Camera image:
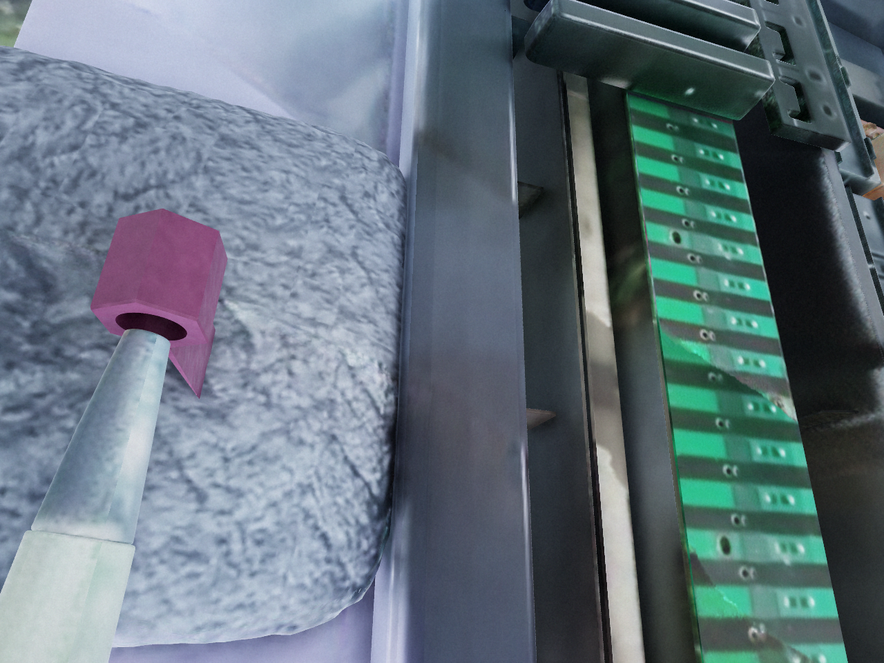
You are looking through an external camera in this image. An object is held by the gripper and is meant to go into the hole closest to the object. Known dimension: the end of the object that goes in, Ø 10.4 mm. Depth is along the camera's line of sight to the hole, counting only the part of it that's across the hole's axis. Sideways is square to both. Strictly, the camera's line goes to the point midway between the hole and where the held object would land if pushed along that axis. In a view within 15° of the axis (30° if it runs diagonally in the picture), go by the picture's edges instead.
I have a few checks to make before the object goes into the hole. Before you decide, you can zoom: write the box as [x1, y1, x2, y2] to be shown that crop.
[10, 300, 330, 620]
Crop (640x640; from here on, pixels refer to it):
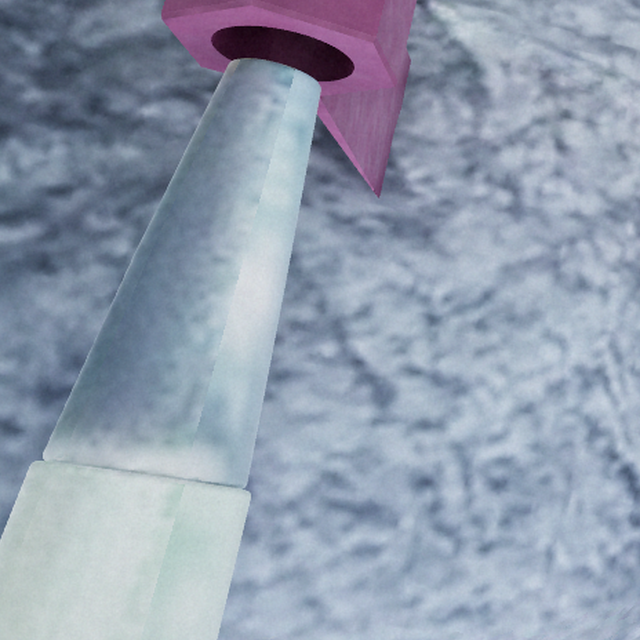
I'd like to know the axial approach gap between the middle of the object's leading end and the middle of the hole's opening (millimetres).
2.1 mm
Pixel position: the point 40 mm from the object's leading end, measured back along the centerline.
(112, 534)
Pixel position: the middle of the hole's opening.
(284, 55)
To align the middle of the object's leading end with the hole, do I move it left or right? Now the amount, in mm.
Right, 0.2 mm
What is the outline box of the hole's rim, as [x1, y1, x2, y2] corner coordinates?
[211, 25, 354, 81]
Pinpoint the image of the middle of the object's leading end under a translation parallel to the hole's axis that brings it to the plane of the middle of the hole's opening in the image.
(282, 54)
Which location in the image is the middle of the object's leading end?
(276, 74)
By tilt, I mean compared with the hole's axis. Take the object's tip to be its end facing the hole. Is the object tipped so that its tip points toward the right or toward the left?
Its tip points toward the right.
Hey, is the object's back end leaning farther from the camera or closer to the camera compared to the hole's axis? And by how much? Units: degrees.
Farther, 2°
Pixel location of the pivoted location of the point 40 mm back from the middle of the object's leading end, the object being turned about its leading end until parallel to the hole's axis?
(149, 538)
